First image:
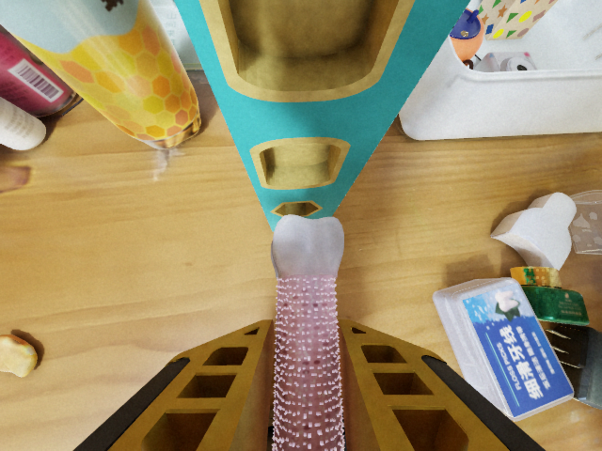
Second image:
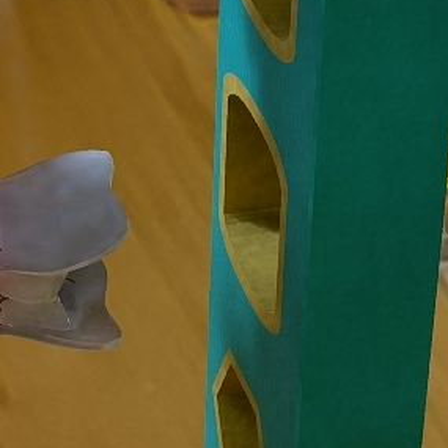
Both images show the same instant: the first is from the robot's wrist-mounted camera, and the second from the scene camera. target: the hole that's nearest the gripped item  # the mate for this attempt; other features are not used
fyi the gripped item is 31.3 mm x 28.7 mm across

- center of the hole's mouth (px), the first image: (299, 168)
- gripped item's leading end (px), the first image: (304, 225)
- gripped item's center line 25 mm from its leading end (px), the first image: (304, 282)
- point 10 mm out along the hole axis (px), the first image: (301, 188)
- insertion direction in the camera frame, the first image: [-0.09, -0.96, 0.25]
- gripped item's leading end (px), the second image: (117, 248)
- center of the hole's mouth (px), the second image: (251, 202)
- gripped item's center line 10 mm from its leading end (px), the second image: (62, 252)
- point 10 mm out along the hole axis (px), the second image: (198, 210)
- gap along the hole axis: 25.2 mm
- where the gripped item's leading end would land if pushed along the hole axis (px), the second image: (250, 229)
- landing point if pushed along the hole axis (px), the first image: (299, 175)
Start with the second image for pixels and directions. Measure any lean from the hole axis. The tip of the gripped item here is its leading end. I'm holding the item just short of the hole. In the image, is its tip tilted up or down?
Down
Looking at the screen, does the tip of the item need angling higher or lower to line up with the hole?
Higher
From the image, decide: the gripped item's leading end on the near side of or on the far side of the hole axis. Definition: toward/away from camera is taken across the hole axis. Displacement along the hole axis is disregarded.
far side
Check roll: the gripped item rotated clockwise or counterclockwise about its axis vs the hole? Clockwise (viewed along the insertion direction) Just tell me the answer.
clockwise
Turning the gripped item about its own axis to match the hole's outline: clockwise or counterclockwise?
counterclockwise
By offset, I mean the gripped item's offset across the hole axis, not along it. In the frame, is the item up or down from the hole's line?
It's down from the line in the frame.
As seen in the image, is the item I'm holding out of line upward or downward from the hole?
downward
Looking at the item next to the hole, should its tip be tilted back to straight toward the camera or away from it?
Its tip should be tilted back away from the camera.
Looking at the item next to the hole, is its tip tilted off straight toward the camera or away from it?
Its tip is tilted off toward the camera.
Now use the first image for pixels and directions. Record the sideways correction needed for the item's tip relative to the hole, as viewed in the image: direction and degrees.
Left, 5°
